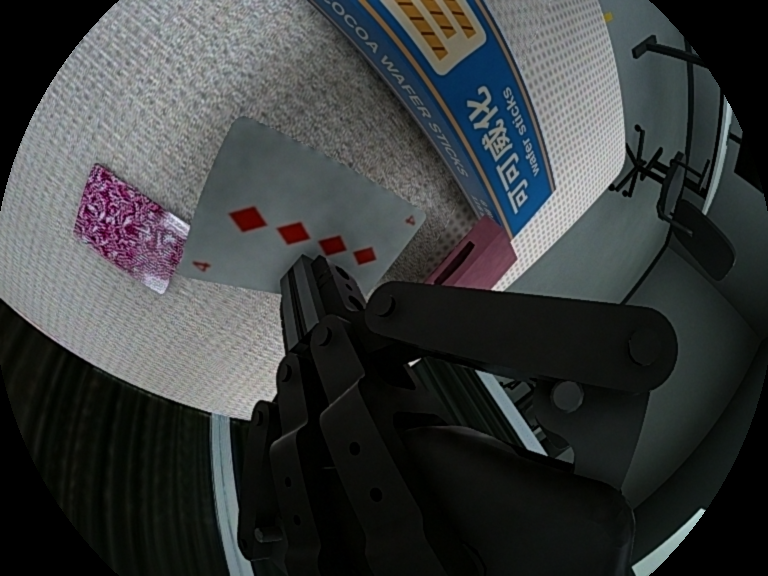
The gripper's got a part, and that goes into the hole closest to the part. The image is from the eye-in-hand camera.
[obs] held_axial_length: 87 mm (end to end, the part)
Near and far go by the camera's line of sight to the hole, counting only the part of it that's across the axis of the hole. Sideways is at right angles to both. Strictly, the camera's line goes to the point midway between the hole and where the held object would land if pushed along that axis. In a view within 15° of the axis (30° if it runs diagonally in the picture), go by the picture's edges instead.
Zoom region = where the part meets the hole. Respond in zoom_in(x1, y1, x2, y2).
zoom_in(110, 50, 510, 450)
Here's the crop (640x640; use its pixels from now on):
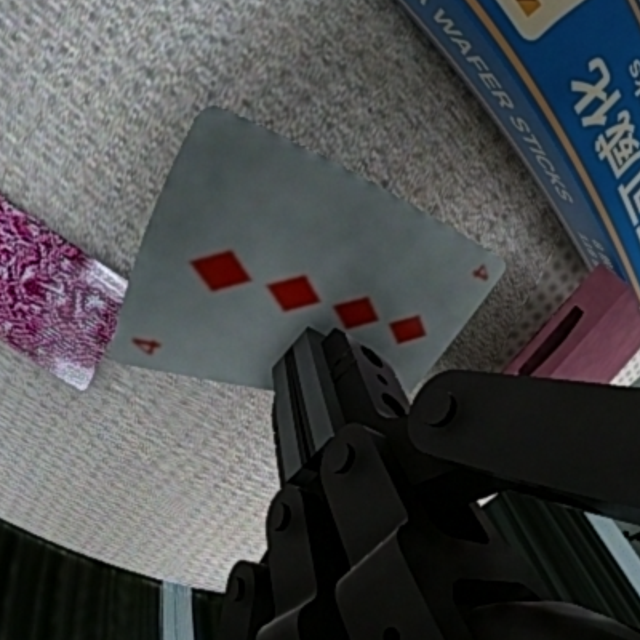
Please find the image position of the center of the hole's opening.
(524, 374)
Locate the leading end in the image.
(450, 341)
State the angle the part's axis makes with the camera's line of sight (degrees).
43
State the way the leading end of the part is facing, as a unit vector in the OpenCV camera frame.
[0.66, 0.15, 0.73]
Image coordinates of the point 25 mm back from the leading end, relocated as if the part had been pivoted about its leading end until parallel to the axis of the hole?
(395, 316)
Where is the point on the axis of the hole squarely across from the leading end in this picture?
(471, 348)
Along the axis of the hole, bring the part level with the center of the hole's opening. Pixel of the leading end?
(506, 367)
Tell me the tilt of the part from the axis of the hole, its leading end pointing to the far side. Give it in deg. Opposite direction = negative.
-6
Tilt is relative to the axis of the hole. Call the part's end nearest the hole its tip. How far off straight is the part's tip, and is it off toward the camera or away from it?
6°, toward the camera
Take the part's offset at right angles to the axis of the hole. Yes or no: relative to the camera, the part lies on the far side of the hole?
Yes
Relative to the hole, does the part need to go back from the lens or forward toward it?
Forward toward the lens, 7.7 mm.
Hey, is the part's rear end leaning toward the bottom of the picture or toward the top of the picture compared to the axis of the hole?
Down
